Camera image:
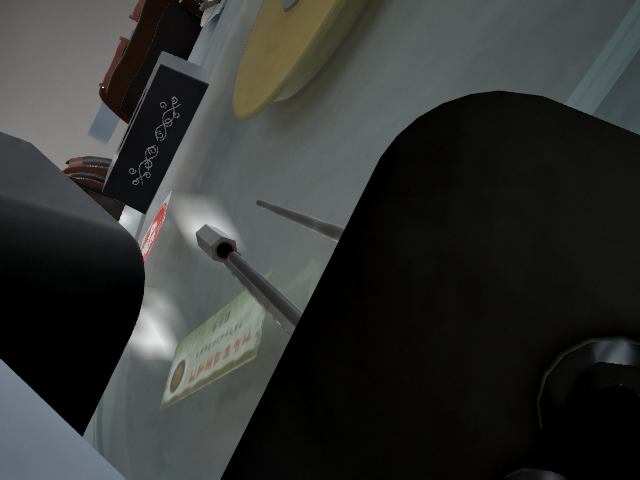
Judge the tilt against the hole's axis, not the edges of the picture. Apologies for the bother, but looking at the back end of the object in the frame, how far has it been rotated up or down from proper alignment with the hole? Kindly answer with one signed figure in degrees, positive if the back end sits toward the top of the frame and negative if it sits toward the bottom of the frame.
-9.7°
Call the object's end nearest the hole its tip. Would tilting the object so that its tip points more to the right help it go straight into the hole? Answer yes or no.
yes
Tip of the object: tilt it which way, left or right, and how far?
7.8° to the right
